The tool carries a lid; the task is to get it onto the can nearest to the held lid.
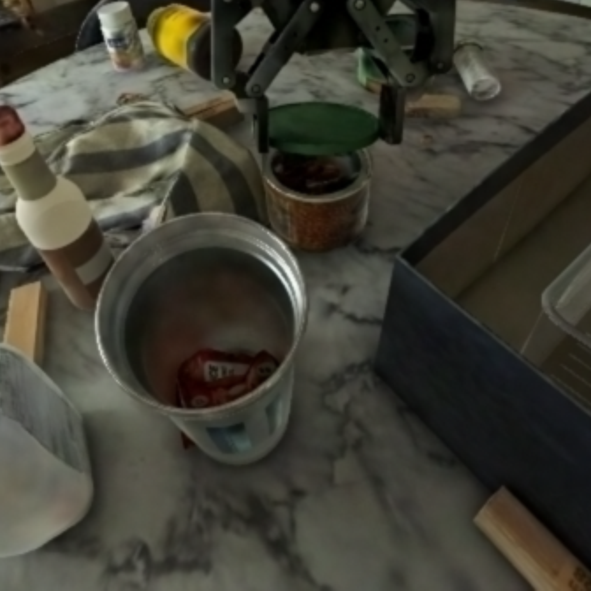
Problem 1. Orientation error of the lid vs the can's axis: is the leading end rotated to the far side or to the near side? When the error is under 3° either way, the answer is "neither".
Near side
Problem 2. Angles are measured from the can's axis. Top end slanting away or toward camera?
away
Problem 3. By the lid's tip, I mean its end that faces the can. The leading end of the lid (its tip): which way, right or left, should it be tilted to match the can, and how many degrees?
Right, 2°
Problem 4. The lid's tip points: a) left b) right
a
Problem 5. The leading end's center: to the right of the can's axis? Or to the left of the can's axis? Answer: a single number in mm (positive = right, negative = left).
-0.5
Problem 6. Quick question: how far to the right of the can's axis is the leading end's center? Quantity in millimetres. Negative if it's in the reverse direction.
-0.5
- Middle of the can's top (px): x=315, y=159
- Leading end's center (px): x=313, y=129
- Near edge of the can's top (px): x=315, y=200
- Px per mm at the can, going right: 1.3
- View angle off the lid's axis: 69°
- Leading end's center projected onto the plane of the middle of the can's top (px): x=314, y=158
